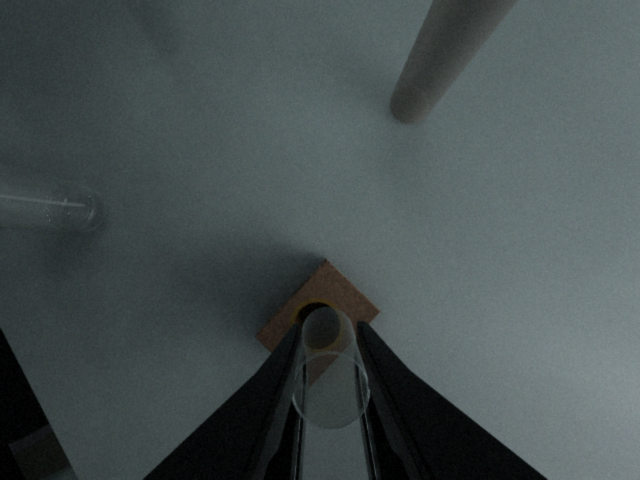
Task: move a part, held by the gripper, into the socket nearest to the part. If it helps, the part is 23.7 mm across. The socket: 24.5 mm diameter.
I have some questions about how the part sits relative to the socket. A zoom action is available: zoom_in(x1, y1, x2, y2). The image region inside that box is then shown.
zoom_in(230, 250, 400, 420)
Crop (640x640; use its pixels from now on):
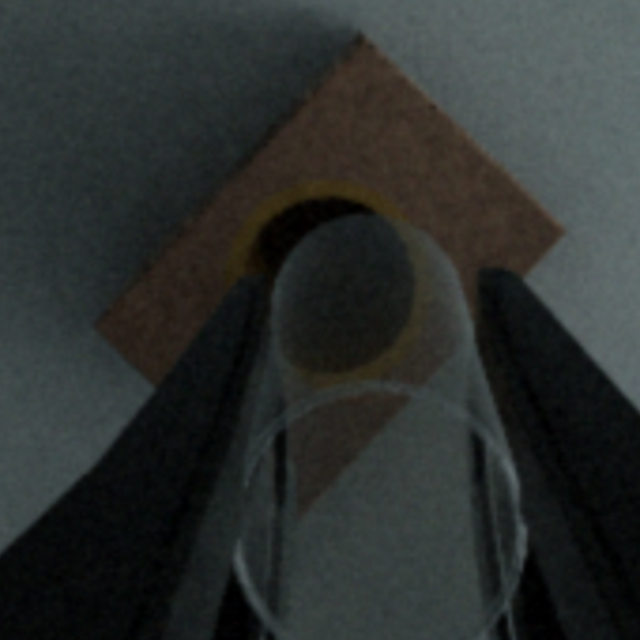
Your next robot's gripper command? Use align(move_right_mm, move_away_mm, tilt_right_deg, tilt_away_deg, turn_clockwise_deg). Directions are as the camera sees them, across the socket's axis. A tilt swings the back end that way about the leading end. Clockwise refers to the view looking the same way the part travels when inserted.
align(-5.2, 1.9, 0, -4, 0)
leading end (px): (367, 308)
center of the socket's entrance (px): (328, 284)
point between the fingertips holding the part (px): (368, 325)
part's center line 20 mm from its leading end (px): (371, 392)
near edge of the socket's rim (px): (328, 196)
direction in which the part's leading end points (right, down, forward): [0.02, -0.02, 1.00]
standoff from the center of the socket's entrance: 14.5 mm
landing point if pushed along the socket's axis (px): (365, 271)
